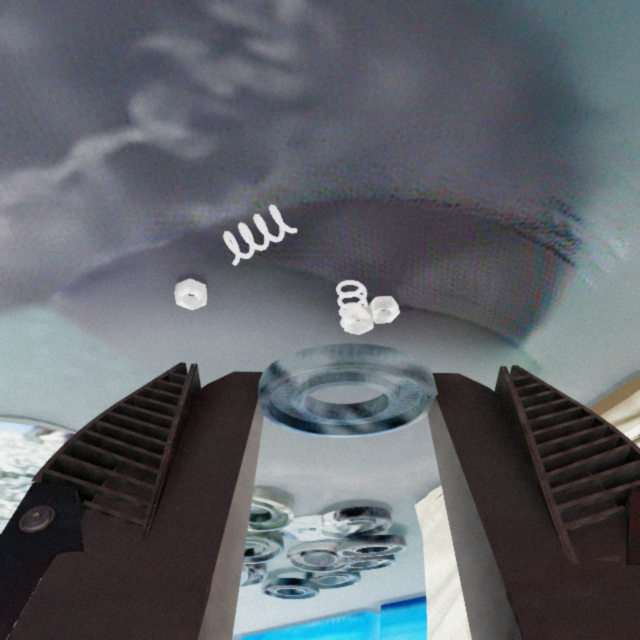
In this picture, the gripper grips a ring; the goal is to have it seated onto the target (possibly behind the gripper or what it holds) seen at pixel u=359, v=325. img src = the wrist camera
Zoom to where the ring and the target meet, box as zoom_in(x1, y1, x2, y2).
zoom_in(200, 250, 440, 490)
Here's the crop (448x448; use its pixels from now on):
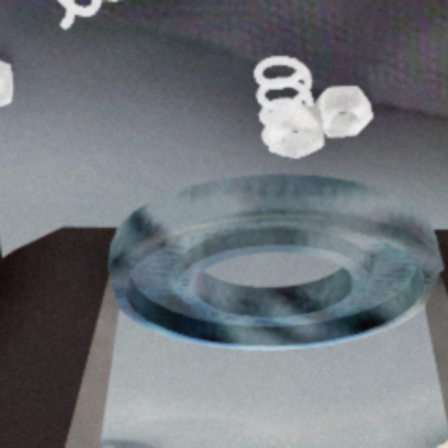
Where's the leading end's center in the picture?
[272, 255]
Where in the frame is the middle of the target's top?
[297, 140]
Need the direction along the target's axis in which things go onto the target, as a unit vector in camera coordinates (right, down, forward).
[-0.05, -0.74, 0.67]
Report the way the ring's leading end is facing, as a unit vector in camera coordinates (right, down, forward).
[0.00, -0.84, 0.55]
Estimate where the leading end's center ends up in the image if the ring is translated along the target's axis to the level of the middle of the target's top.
[259, 137]
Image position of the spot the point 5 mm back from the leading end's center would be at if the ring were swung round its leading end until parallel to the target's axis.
[275, 284]
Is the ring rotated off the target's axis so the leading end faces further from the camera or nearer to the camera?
nearer
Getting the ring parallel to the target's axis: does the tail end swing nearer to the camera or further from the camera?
nearer
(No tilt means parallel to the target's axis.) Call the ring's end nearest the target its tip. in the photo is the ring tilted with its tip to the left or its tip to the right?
right
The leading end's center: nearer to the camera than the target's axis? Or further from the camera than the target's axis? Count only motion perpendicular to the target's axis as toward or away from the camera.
nearer
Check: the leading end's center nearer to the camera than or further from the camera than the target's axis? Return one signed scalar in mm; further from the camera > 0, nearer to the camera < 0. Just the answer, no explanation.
-1.9
